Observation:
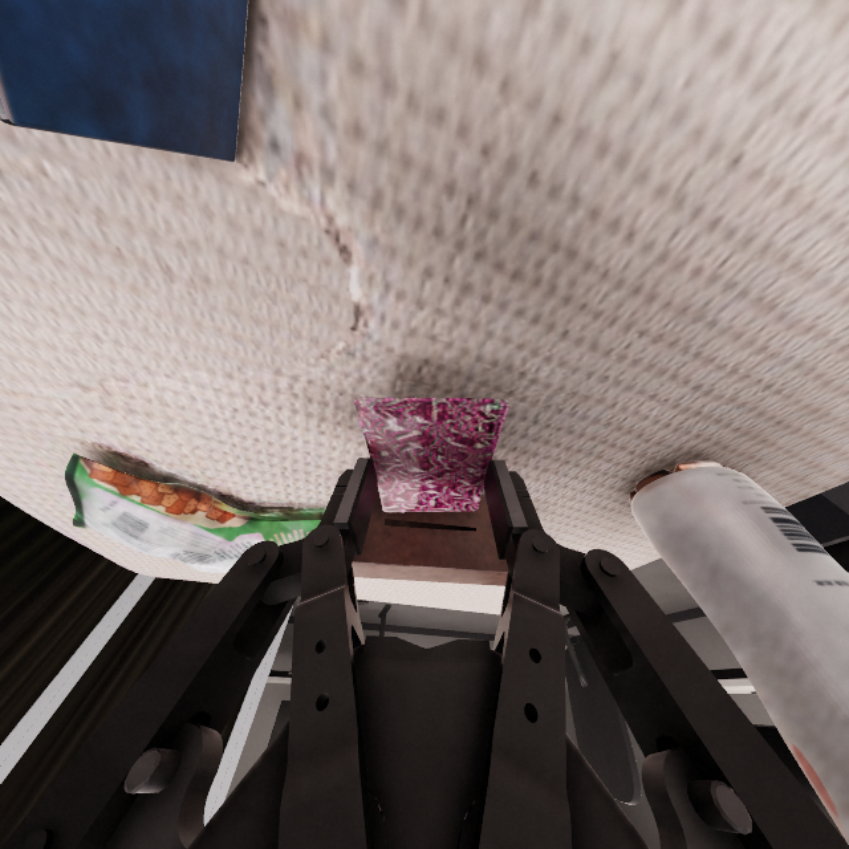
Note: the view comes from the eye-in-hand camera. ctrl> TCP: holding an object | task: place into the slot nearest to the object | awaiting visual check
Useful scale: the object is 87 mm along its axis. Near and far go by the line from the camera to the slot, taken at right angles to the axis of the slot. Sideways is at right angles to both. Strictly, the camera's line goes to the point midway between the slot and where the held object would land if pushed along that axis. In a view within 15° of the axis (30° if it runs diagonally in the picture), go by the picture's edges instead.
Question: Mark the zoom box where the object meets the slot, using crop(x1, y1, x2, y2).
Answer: crop(330, 350, 570, 590)
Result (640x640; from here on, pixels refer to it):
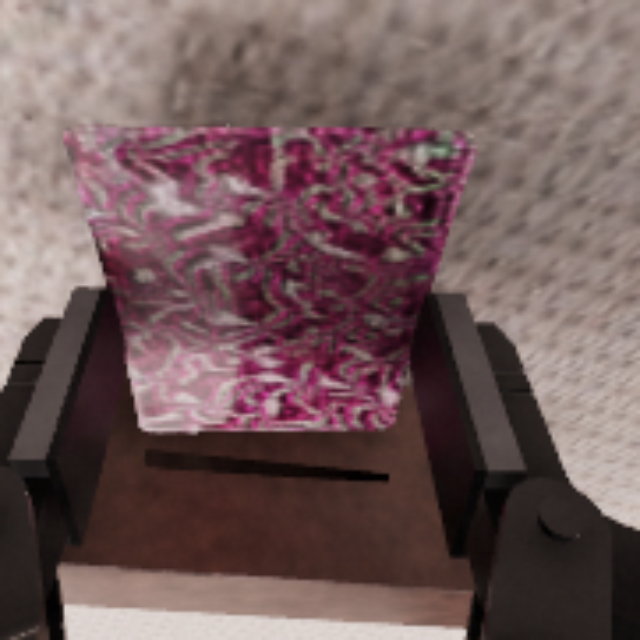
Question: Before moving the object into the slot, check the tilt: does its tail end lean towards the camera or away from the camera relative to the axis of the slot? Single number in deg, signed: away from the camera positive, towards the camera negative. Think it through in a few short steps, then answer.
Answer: Leading end at (266, 430)
50 mm back along its center line: (267, 295)
If it were straight, that would be at (324, 289)
The difference has a component of 24.8 px towards the camera
At about 4.24 px/mm, that's 24.8 / 4.24 = 5.8 mm
Its tail end leans asin(5.8 / 50) = 7° that way, so its leading end points away from the camera
Answer: -7
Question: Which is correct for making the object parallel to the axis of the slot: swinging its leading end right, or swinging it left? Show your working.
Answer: Leading end at (266, 430)
50 mm back along its center line: (267, 295)
If it were straight, that would be at (324, 289)
The difference has a component of 49.3 px left
At about 5.72 px/mm, that's 49.3 / 5.72 = 8.6 mm
Its tail end leans asin(8.6 / 50) = 10° that way, so its leading end points right
Answer: Left
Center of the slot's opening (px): (269, 470)
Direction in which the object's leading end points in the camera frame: [0.02, 0.72, 0.70]
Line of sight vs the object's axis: 26 deg
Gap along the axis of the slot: 13.7 mm
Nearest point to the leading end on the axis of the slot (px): (282, 442)
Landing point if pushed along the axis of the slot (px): (255, 458)
